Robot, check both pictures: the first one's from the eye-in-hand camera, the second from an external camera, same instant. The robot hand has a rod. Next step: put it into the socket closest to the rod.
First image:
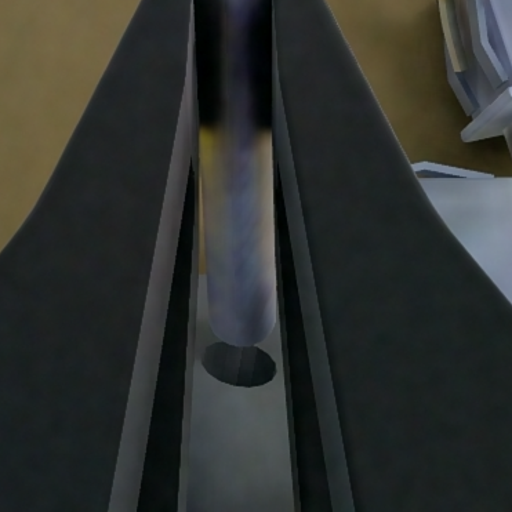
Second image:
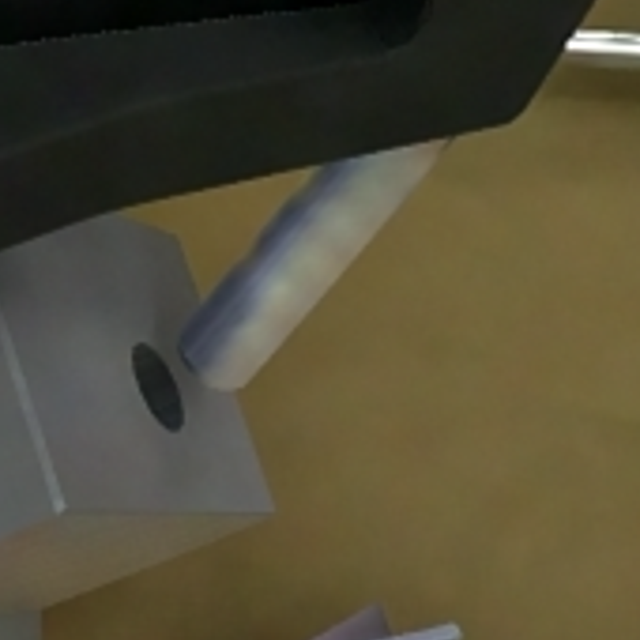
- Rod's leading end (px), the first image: [242, 322]
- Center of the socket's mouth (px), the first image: [238, 363]
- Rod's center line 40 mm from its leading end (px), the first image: [234, 39]
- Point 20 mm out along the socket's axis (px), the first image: [267, 195]
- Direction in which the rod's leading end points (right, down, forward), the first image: [0.05, 0.79, 0.61]
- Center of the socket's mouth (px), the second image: [158, 387]
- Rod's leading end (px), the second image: [207, 363]
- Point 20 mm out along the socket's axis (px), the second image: [366, 290]
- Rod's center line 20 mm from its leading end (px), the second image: [350, 192]
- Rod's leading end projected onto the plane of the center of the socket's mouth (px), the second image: [159, 385]
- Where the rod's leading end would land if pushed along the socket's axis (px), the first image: [235, 361]
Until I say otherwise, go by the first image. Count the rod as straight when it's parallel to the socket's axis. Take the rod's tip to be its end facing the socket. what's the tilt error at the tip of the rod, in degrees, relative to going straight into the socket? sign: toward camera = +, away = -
-23.3°
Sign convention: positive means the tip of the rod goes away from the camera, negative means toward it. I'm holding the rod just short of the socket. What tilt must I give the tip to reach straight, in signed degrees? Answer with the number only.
-23.3
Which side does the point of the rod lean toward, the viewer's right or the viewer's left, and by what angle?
The viewer's right, 6.8°
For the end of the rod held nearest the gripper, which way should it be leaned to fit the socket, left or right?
right
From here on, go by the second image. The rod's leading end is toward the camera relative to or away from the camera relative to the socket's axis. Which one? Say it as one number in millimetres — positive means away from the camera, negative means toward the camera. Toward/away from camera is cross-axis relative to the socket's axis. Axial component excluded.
0.4
